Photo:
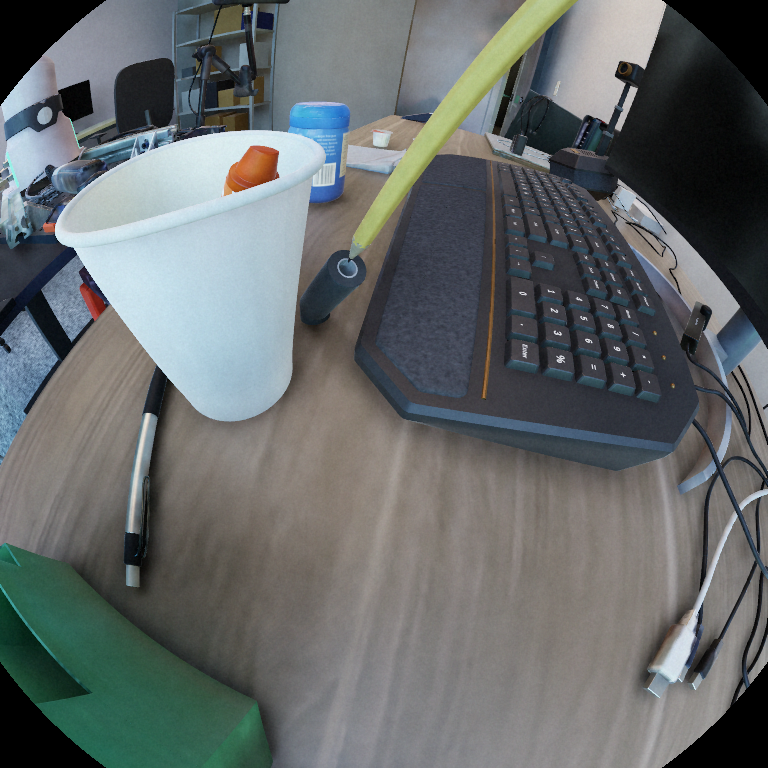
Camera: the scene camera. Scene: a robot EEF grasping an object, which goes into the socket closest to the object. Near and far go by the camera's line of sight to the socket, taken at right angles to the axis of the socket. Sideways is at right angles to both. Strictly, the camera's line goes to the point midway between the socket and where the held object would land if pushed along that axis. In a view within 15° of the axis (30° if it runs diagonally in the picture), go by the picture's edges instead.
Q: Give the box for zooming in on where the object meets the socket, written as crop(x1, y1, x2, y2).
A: crop(290, 190, 390, 290)
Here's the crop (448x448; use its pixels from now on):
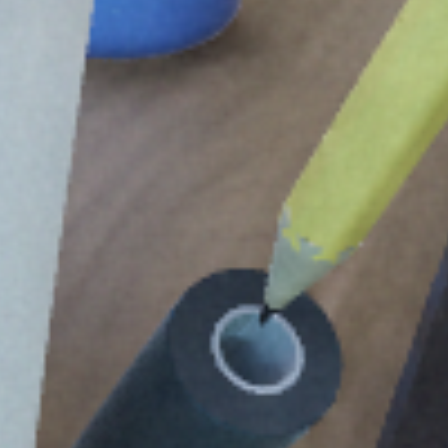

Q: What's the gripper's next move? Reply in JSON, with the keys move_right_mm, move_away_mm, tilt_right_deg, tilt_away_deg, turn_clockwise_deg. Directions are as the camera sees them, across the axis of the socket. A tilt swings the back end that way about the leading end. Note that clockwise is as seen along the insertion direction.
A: {"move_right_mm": 1.6, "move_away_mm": 1.8, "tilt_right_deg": 6, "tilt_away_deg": -3, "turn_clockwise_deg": 0}
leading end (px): [261, 322]
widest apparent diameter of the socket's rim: 83 px
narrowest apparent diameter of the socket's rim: 68 px
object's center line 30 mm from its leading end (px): [384, 127]
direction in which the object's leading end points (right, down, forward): [-0.41, 0.21, 0.89]
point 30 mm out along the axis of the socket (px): [395, 203]
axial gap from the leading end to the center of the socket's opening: 7 mm
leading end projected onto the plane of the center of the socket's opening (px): [236, 350]
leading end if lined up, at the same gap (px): [283, 321]
